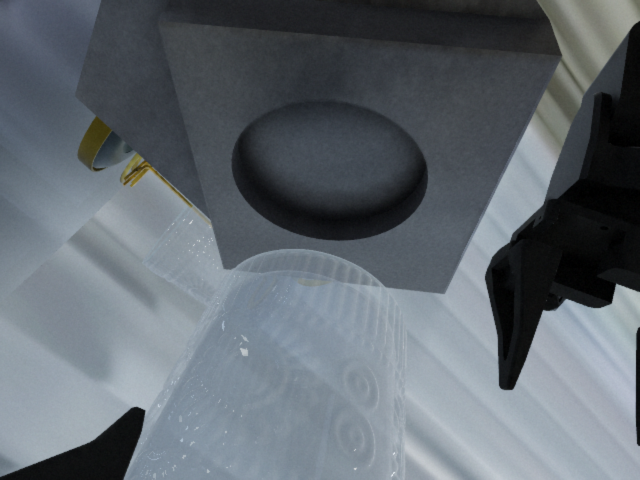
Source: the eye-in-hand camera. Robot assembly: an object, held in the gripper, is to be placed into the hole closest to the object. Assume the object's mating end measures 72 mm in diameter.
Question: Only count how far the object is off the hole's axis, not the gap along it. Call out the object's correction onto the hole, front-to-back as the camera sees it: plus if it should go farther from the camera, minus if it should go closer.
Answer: -31.4 mm

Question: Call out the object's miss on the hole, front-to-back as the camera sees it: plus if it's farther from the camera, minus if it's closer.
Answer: +31.4 mm

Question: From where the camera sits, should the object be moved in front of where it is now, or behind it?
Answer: in front

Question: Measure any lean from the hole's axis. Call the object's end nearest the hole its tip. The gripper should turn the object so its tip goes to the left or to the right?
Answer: So the tip goes to the left.

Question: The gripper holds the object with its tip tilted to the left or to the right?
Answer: The tip is tilted to the right.

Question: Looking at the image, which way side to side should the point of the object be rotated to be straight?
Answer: Left

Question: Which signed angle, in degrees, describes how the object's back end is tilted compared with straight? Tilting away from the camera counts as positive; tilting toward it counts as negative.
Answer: -12°

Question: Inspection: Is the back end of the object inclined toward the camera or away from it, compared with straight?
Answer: The back end is inclined 12° toward the camera.
